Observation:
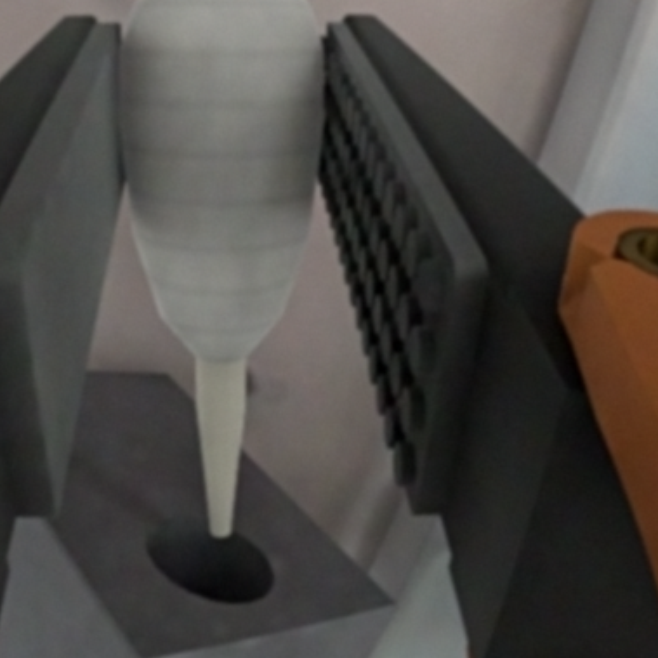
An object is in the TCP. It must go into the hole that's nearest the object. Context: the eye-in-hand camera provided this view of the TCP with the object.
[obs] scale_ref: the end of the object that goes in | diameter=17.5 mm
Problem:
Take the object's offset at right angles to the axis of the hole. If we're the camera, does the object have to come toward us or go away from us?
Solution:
toward us

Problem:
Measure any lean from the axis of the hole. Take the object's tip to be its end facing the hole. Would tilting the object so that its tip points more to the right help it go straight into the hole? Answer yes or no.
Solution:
no

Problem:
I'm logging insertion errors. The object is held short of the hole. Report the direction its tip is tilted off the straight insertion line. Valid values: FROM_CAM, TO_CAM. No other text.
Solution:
FROM_CAM

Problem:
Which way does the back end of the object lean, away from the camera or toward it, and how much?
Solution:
Toward the camera, 5 degrees.
